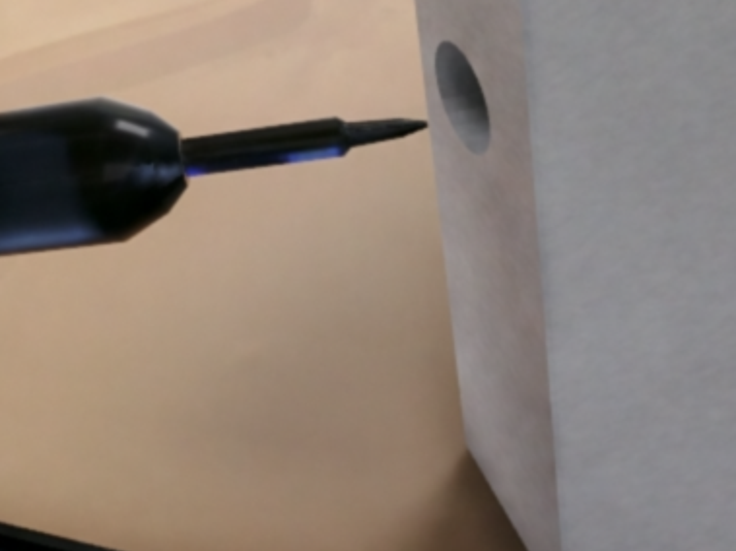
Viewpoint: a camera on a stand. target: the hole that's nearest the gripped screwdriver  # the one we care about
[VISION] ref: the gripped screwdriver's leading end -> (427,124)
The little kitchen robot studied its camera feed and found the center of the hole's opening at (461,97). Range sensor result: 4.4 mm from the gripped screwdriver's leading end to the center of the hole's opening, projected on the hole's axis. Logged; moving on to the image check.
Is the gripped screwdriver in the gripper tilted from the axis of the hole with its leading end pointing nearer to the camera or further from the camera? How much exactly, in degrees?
nearer, 10 degrees

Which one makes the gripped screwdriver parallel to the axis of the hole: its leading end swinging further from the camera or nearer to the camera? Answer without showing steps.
further
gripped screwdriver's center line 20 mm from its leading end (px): (257,147)
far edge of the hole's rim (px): (442,102)
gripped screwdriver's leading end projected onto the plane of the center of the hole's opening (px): (463,115)
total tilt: 11 degrees
